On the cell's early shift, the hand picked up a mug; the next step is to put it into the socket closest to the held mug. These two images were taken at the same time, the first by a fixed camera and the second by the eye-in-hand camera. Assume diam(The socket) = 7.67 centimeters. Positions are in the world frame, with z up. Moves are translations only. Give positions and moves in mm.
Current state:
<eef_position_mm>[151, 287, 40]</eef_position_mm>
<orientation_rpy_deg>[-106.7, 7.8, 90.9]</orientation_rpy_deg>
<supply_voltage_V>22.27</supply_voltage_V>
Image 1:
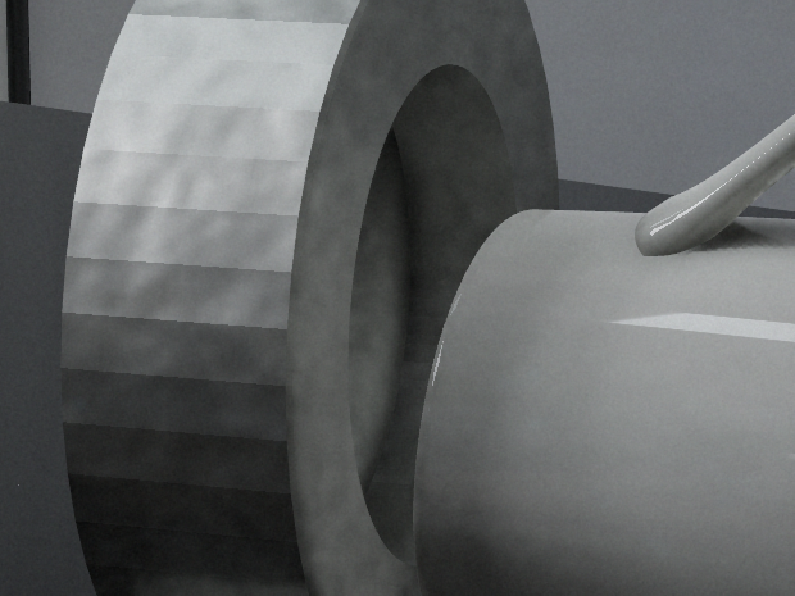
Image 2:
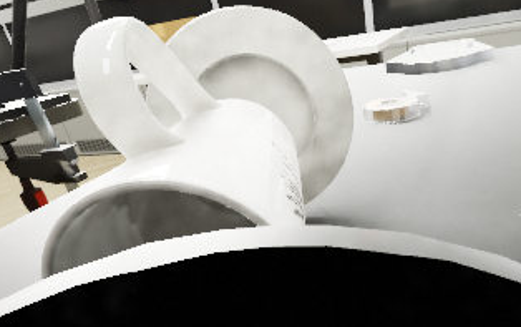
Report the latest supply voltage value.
22.27 V
